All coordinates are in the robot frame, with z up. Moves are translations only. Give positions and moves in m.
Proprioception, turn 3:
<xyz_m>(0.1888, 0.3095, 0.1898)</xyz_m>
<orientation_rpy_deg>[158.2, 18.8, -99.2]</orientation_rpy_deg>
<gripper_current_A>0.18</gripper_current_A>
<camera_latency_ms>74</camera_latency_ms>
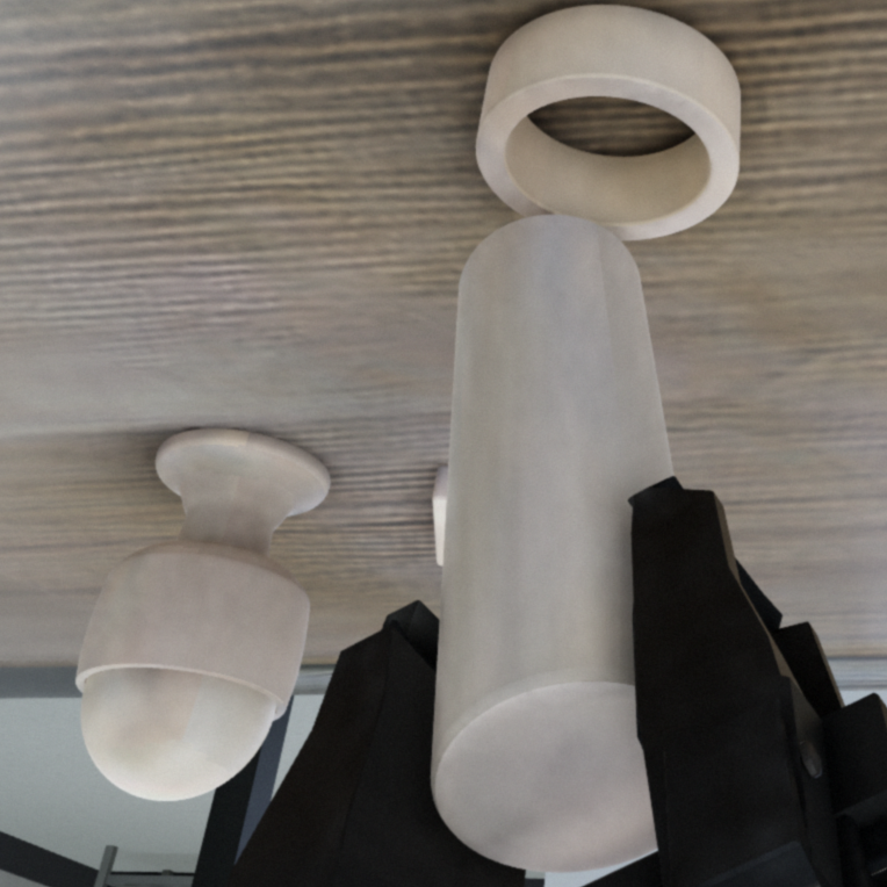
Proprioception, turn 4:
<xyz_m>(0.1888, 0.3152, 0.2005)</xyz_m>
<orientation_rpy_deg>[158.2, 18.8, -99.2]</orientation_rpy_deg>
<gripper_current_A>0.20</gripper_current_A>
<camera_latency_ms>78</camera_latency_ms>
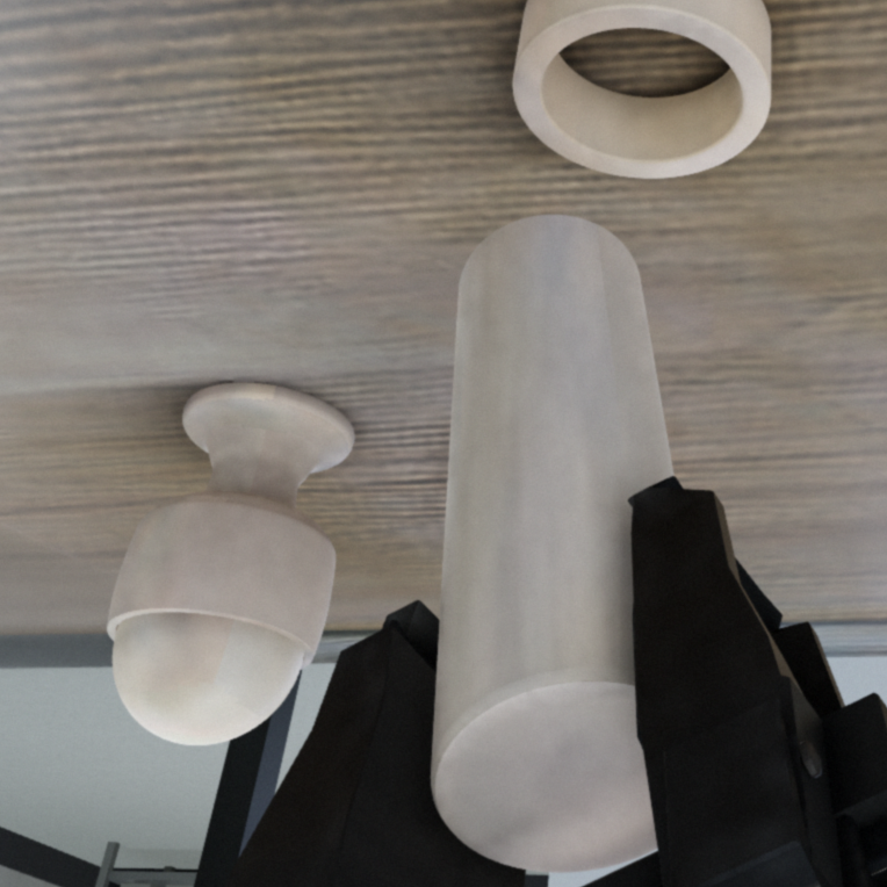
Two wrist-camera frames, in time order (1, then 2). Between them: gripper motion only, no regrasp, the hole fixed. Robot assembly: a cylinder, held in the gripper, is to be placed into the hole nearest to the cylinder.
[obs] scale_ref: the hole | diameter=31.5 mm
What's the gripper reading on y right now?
0.3152

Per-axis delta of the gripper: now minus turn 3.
(0.0000, 0.0057, 0.0107)

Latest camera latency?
78 ms
